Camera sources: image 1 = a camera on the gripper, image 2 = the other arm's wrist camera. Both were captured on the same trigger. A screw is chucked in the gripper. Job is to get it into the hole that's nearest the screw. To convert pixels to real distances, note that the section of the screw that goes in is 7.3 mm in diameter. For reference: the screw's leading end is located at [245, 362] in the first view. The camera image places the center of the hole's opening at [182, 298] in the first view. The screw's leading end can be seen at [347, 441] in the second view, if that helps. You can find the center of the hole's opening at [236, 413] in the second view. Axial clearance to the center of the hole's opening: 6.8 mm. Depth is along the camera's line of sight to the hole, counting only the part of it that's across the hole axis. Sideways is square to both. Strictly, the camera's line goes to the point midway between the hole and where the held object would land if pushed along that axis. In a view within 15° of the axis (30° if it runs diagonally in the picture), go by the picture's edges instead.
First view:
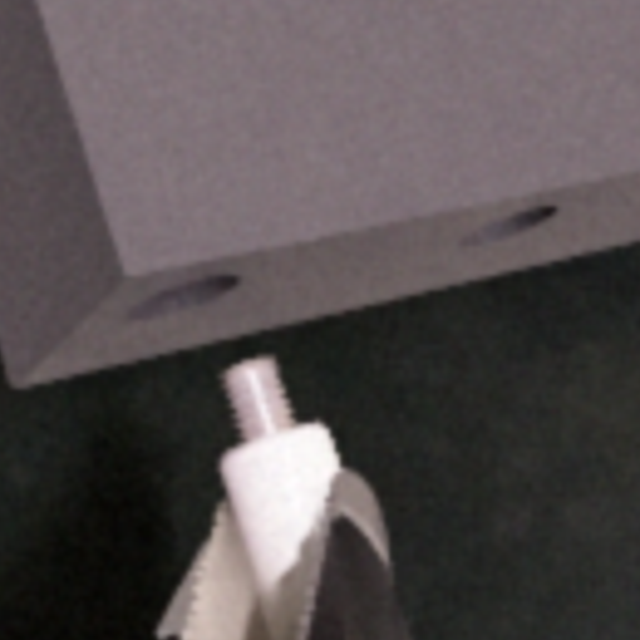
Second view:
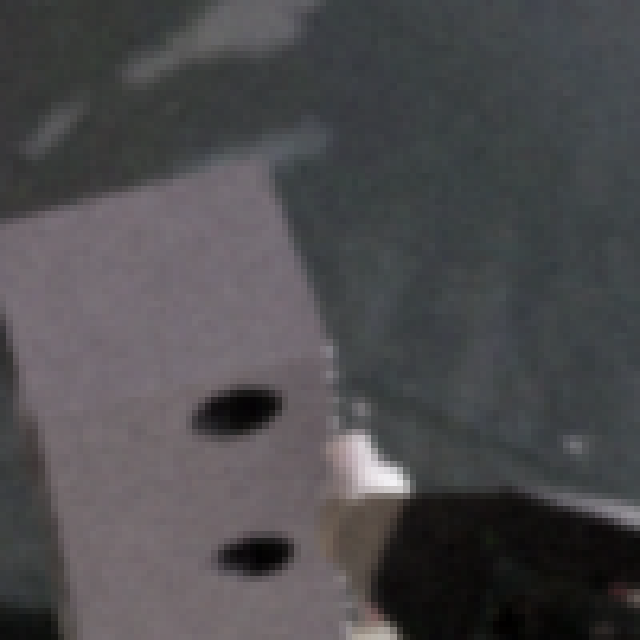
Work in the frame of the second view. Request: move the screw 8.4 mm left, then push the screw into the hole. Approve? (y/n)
Yes. It's already straight, so go ahead.
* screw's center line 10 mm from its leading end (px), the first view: [295, 515]
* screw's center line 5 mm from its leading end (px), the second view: [360, 482]
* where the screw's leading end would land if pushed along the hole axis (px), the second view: [327, 385]
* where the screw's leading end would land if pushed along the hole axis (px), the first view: [212, 261]
